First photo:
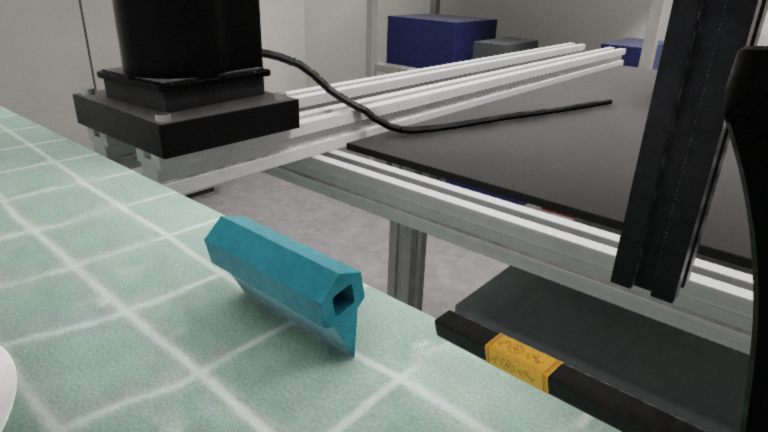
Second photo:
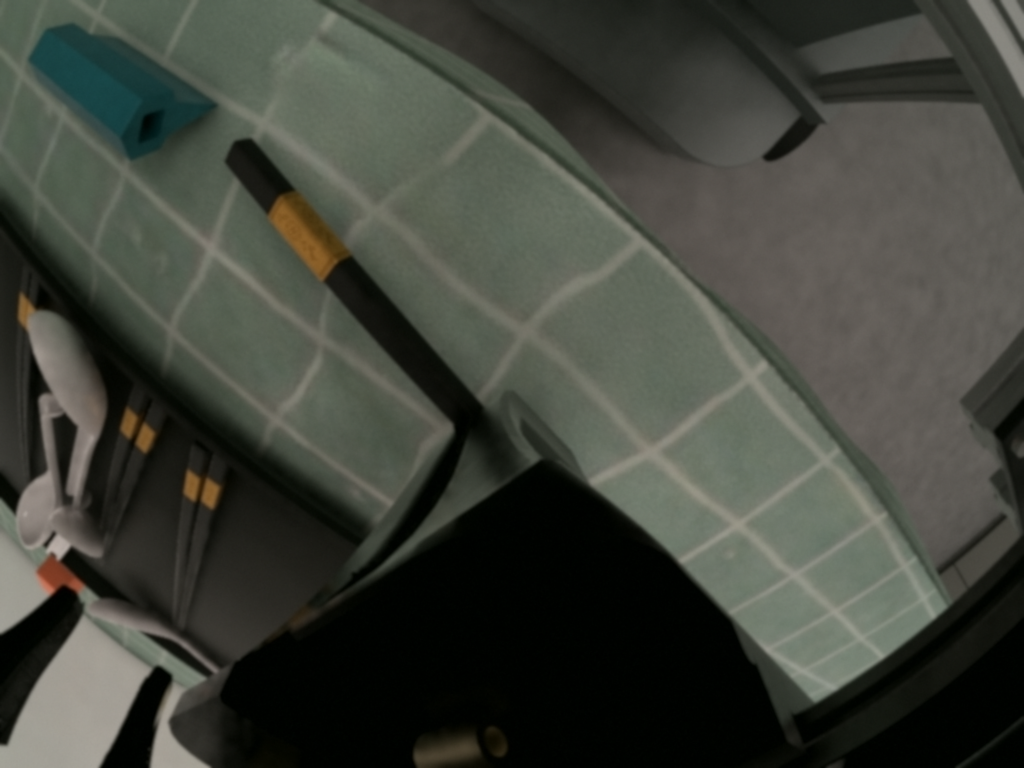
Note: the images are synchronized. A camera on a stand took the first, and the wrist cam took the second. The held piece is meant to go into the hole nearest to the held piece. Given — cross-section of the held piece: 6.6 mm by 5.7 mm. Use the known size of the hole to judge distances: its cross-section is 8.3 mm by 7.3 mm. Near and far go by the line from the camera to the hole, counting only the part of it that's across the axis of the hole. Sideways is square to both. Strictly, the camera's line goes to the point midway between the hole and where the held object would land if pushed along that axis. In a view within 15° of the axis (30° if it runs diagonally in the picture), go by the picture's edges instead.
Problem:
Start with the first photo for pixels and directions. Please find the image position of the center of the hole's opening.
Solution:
(343, 300)
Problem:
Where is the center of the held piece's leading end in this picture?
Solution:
(442, 322)
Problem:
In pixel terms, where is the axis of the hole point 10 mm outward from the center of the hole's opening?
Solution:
(368, 313)
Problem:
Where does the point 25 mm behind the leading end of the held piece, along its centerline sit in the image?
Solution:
(516, 358)
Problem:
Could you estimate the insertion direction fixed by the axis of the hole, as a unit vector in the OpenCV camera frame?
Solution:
[-0.76, -0.29, 0.59]
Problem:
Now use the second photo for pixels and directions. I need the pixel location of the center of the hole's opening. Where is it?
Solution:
(151, 126)
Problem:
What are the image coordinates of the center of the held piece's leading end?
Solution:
(236, 148)
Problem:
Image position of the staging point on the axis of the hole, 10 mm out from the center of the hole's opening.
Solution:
(174, 144)
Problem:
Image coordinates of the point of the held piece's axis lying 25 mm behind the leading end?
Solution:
(303, 228)
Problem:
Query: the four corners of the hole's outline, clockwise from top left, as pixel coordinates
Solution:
(142, 115), (166, 107), (159, 136), (137, 144)
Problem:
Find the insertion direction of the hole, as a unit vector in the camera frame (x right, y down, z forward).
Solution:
[-0.78, -0.59, -0.22]
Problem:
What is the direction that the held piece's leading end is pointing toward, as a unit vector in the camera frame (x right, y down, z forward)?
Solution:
[-0.65, -0.74, -0.18]
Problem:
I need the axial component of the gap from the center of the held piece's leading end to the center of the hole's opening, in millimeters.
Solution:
29.1
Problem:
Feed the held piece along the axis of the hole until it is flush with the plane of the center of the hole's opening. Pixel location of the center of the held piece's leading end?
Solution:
(159, 93)
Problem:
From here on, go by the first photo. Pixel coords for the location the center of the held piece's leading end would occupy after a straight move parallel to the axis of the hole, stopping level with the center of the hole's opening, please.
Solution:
(364, 283)
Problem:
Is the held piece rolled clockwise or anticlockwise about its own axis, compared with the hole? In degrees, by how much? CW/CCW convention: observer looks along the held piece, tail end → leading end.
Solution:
2.3° clockwise
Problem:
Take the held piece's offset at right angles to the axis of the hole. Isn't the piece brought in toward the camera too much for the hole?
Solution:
No
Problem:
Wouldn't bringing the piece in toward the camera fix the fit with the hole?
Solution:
Yes
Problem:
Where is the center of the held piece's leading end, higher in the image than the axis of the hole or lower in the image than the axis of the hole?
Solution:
Higher
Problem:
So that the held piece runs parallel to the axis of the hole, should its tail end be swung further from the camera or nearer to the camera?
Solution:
Further
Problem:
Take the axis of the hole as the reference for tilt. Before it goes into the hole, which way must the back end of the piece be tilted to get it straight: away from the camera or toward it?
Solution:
The back end must be tilted 11.6° away from the camera.
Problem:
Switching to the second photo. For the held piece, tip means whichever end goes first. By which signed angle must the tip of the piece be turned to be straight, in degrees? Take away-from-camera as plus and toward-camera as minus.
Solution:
-2.3°
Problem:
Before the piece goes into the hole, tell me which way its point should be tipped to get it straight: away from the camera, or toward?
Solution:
Toward
